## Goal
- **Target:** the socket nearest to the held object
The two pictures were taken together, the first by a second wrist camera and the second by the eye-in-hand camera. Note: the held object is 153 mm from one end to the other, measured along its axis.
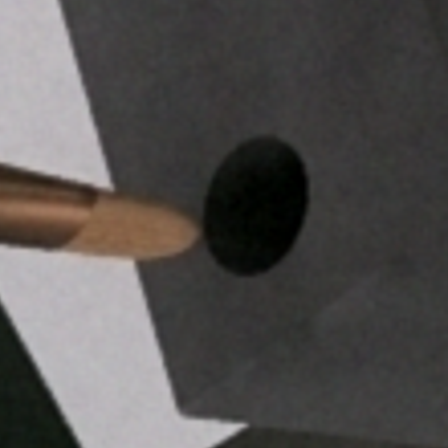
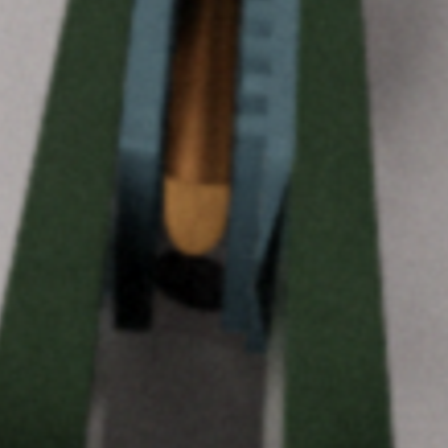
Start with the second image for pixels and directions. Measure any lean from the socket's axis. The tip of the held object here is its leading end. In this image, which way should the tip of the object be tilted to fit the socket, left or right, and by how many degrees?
Left, 14 degrees
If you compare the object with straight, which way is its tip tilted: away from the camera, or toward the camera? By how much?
Toward the camera, 7 degrees
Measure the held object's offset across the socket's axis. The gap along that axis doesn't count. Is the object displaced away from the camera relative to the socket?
No
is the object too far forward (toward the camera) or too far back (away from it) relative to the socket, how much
too far forward, 2.6 mm
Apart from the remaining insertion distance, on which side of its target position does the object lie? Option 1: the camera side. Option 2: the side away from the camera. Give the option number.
1
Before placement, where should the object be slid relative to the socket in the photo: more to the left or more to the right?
It should be slid more to the right.
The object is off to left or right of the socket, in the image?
Left
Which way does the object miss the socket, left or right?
left
